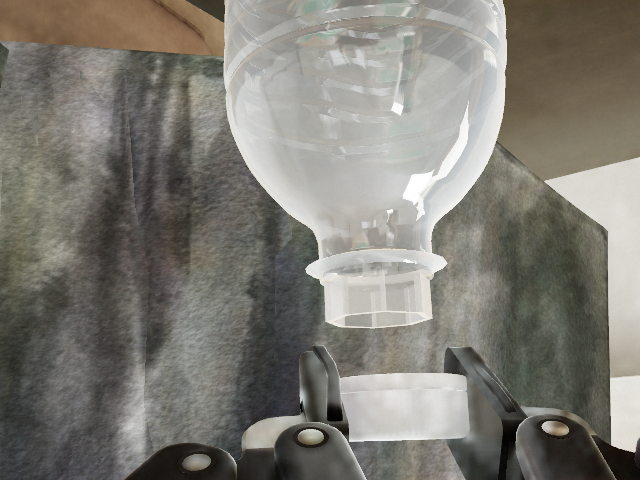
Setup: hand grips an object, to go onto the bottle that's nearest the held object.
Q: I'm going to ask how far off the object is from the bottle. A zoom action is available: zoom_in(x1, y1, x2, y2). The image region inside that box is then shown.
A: zoom_in(290, 240, 500, 450)
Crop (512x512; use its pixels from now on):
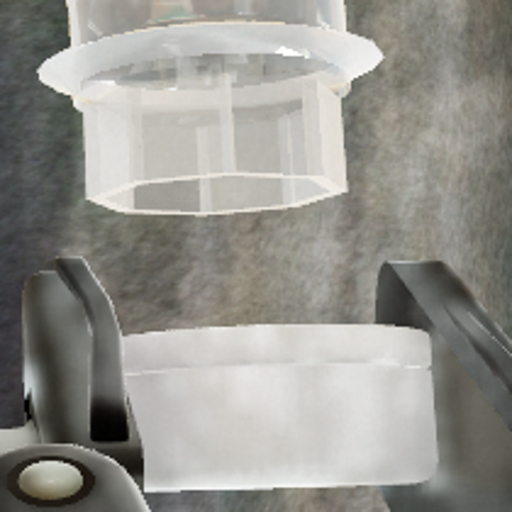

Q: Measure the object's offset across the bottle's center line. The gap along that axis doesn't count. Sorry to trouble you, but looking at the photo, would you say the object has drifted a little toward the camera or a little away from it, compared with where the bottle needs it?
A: toward

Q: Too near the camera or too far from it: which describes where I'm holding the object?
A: Too near the camera.

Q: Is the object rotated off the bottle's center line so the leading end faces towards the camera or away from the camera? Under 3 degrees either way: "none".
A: none
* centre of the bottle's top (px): x=218, y=195
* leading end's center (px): x=259, y=340
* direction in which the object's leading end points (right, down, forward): [-0.03, -0.96, 0.27]
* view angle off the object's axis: 85 degrees
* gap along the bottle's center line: 13.2 mm
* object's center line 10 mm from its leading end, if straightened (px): x=267, y=460
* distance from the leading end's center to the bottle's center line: 4.6 mm
